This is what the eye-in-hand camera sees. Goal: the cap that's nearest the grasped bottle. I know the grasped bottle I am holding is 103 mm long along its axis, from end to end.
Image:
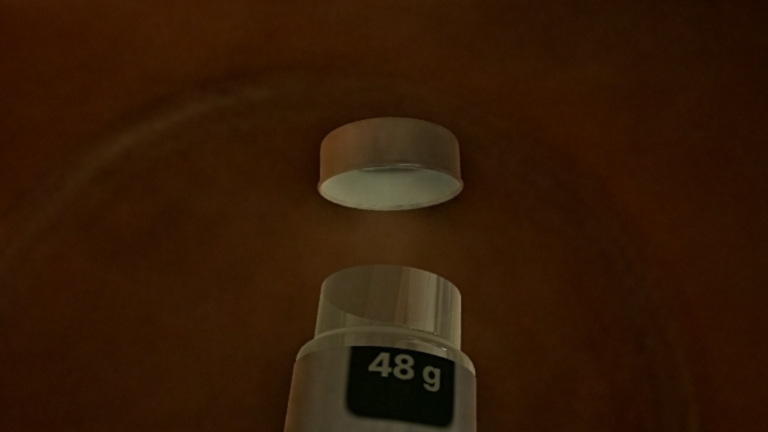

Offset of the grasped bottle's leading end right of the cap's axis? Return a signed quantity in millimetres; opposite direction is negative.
-0.4
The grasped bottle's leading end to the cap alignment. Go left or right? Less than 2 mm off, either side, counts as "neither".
neither
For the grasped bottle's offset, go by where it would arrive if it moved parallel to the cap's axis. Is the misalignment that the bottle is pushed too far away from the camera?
No
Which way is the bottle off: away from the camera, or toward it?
toward
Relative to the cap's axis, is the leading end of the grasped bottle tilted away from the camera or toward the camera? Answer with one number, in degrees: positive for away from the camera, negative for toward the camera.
+15.8
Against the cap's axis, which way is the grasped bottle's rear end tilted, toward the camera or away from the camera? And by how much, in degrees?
toward, 15.8 degrees
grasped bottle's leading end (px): x=390, y=296
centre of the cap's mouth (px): x=390, y=189
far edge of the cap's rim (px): x=390, y=209
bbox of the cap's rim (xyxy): [320, 165, 460, 209]
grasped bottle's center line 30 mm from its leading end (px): x=381, y=415
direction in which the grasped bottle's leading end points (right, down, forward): [0.08, -0.85, 0.52]
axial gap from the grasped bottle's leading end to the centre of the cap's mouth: 30.6 mm
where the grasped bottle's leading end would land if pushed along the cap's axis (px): x=388, y=183
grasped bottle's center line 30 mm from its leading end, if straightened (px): x=392, y=419
